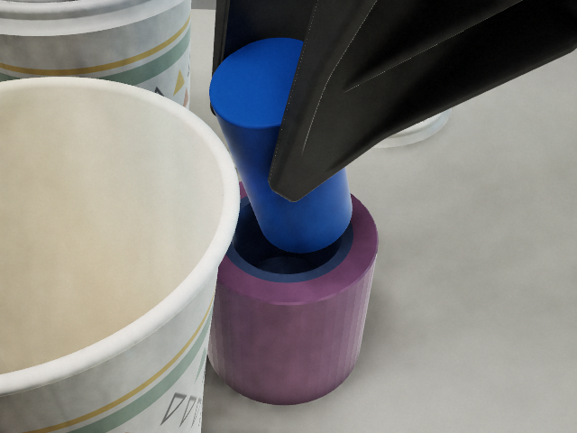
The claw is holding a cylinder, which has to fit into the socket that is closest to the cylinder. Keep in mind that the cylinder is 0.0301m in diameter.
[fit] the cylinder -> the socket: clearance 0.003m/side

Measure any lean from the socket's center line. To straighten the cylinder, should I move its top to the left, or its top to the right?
Top to the right
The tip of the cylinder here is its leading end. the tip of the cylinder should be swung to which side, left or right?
left
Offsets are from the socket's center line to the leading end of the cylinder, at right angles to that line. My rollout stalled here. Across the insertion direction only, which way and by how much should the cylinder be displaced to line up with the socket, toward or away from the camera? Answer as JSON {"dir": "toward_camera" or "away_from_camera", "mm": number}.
{"dir": "toward_camera", "mm": 3.2}
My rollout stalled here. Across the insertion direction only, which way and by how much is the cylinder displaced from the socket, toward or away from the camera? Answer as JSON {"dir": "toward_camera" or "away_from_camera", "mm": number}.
{"dir": "away_from_camera", "mm": 3.2}
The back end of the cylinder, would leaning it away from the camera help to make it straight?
Yes
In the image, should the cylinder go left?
Yes
